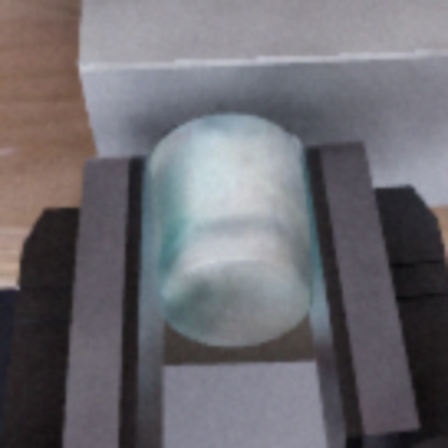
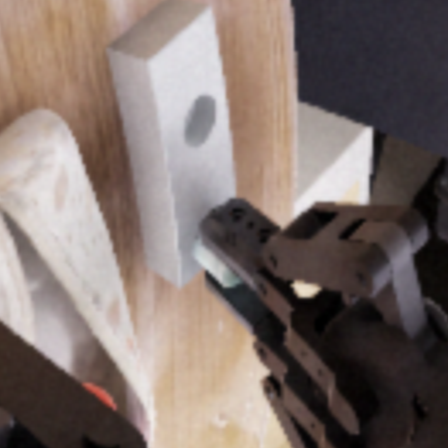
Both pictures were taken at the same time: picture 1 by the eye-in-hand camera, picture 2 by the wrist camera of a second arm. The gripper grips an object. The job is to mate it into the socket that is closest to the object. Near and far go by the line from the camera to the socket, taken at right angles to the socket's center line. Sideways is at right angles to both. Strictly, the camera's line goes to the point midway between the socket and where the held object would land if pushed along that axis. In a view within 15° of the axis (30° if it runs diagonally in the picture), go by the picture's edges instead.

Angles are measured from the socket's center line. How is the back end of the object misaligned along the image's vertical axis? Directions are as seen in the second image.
Tilted down

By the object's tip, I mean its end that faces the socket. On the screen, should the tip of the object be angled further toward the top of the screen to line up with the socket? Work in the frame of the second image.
No

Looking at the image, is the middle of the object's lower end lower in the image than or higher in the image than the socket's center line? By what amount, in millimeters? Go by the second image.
Lower, 3.5 mm

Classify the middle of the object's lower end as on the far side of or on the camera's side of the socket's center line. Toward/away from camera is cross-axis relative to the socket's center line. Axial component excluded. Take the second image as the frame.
Camera's side

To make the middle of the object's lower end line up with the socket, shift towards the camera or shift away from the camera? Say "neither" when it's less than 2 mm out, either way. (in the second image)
Away

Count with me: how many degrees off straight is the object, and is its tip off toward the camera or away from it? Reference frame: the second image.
8 degrees, away from the camera.

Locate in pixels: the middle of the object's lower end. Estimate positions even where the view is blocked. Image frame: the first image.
[227, 171]

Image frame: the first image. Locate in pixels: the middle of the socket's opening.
[223, 159]

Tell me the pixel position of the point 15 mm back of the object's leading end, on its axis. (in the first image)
[234, 270]

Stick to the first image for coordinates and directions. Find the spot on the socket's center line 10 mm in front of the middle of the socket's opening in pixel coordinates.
[228, 231]

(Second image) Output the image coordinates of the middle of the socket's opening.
[211, 229]

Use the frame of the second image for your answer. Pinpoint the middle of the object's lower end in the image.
[211, 240]

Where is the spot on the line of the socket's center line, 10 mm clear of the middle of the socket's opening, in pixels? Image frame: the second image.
[229, 239]

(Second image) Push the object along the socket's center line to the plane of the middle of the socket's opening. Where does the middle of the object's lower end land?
[204, 236]

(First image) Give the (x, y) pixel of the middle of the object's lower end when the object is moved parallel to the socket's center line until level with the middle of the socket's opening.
[225, 140]
